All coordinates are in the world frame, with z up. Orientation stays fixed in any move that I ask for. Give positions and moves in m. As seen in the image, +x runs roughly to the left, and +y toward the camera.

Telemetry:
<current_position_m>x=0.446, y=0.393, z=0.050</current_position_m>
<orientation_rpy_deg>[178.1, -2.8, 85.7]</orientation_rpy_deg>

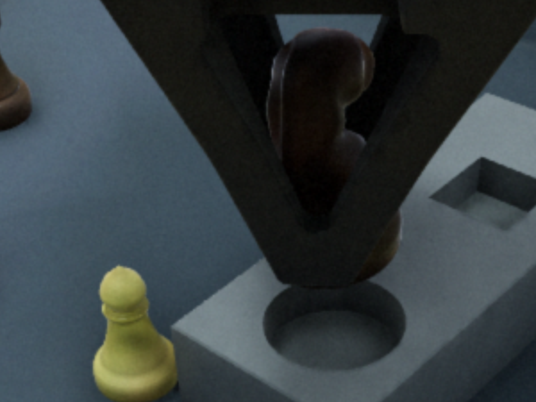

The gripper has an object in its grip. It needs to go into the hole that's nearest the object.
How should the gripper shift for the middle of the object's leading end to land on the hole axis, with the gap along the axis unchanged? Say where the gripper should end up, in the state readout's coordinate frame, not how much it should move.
x=0.446, y=0.396, z=0.050
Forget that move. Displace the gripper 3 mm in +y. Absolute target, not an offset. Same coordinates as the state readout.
x=0.446, y=0.396, z=0.050
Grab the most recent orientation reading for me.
[178.1, -2.8, 85.7]
